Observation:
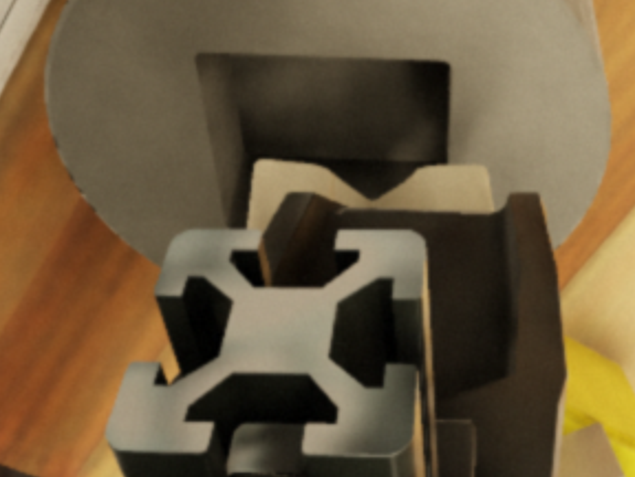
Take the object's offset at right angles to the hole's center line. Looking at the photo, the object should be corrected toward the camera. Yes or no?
Yes
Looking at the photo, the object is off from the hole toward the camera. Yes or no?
No
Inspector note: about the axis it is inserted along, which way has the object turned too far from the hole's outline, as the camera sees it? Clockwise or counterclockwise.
clockwise
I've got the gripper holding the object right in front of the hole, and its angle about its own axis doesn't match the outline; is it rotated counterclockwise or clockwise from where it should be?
It's rotated 3° clockwise from where it should be.
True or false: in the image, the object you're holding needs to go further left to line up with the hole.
True
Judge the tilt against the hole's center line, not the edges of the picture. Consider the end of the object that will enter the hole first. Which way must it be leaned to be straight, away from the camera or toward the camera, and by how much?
Toward the camera, 4°
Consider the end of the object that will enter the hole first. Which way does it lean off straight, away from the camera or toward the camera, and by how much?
Away from the camera, 4°
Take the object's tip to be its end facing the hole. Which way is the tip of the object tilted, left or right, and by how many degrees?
Left, 5 degrees
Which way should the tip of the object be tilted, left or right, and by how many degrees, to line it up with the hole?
Right, 5 degrees
